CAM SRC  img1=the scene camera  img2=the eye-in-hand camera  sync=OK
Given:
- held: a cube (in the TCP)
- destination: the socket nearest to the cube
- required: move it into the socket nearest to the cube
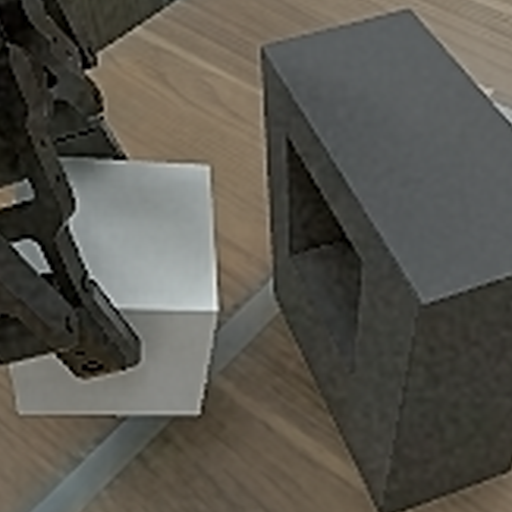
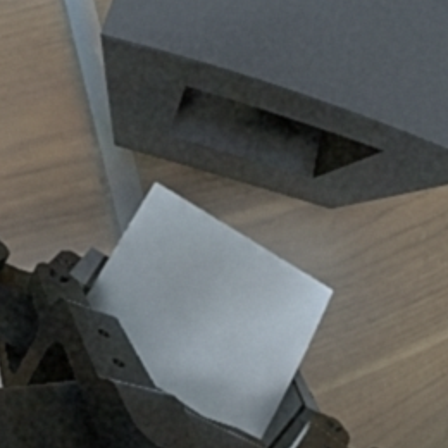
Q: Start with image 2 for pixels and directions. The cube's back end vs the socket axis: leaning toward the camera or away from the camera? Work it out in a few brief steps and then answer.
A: If it were straight, the cube would be seen about 88° from end-on
It's seen about 74° from end-on
Its back end leans 88 - 74 = 14° toward the camera, so its leading end points away from the camera
So: toward

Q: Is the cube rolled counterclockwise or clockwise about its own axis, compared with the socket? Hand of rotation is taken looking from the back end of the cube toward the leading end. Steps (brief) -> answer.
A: Across its leading end, its midline runs from (140, 207) to (290, 297)
Matched to the socket, that would run from (139, 208) to (292, 297)
So it's rolled about 3° clockwise
So: clockwise

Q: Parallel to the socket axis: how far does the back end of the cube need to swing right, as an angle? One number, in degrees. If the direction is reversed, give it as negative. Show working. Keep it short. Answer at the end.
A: Leading end at (217, 254)
30 mm back along its center line: (178, 326)
If it were straight, that would be at (195, 333)
The difference has a component of 18.0 px left
At about 2.81 px/mm, that's 18.0 / 2.81 = 6.4 mm
Its back end leans asin(6.4 / 30) = 12° that way, so its leading end points right
So: 12

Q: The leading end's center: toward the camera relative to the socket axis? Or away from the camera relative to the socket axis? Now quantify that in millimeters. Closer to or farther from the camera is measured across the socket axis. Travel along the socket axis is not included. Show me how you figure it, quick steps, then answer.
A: Image 2: leading end at (217, 254), socket at (262, 140)
Image 1: leading end at (204, 293), socket at (320, 258)
Let g be the gap along the axis, d the offset away from image 2's camera, and s the offset to the right in image 2
s ≈ -5.4 mm
In image 2 it looks 43.2 mm out along the axis: 0.96 g + 0.27 d = 43.2
In image 1 it looks -0.4 mm across the axis (down is positive): 0.76 d + 0.65 s = -0.4
Solving: g = 43.8 mm, d = 4.1 mm
So: away, 4.1 mm

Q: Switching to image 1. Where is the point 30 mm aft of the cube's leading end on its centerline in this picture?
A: (121, 290)

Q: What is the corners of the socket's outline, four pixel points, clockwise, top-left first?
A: (286, 133), (362, 262), (352, 378), (289, 256)

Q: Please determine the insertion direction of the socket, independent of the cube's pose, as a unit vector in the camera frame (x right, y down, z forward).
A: [0.94, -0.30, 0.17]

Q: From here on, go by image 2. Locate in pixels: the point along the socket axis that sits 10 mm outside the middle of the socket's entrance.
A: (255, 166)

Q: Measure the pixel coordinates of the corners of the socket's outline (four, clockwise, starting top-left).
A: (185, 85), (384, 150), (312, 178), (167, 135)

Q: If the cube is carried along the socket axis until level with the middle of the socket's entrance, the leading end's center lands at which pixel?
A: (247, 140)

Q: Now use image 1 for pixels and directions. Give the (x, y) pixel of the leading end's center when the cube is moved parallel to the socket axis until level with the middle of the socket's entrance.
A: (315, 259)
